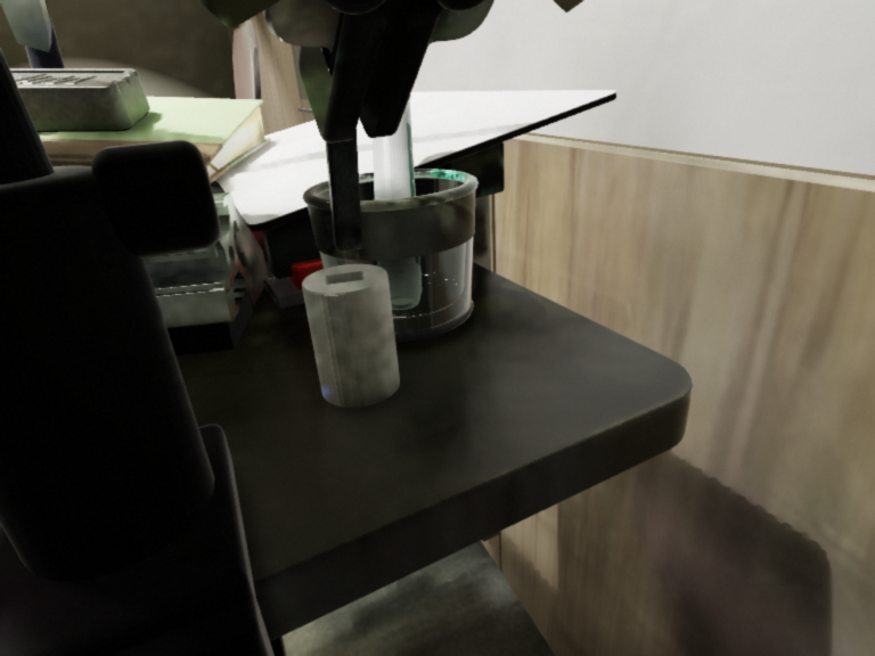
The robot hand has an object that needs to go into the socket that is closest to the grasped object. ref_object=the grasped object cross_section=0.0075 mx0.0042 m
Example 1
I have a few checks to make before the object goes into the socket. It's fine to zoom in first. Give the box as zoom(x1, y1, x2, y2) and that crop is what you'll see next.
zoom(240, 120, 450, 330)
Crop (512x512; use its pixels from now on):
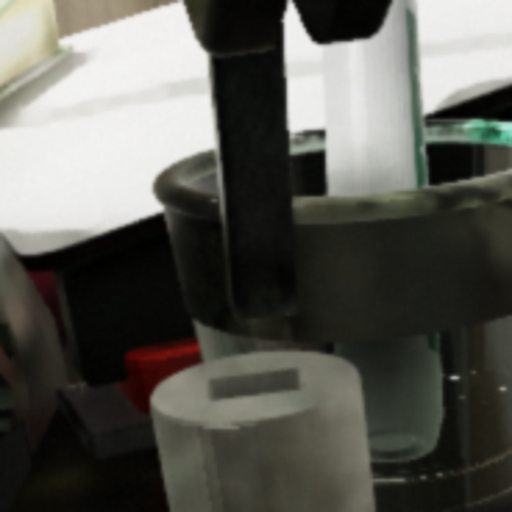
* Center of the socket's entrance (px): (255, 384)
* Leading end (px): (264, 310)
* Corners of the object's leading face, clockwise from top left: (228, 306), (291, 299), (299, 315), (235, 323)
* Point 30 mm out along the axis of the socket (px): (216, 123)
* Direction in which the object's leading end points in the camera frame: [-0.04, 0.80, 0.60]
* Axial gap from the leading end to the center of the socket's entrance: 8 mm
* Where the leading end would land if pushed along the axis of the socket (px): (273, 377)
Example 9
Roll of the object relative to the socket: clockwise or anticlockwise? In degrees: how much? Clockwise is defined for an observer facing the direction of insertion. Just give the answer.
Anticlockwise, 8°
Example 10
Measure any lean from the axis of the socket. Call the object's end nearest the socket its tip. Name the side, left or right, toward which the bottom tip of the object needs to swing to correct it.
right
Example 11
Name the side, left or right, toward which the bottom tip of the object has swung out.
left
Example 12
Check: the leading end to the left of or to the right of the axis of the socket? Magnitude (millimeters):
Right, 2 mm
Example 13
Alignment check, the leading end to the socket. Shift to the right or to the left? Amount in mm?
Left, 2 mm
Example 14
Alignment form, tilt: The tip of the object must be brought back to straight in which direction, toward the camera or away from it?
The tip must be brought back 13° toward the camera.
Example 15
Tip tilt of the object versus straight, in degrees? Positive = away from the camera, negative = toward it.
+13°
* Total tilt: 13°
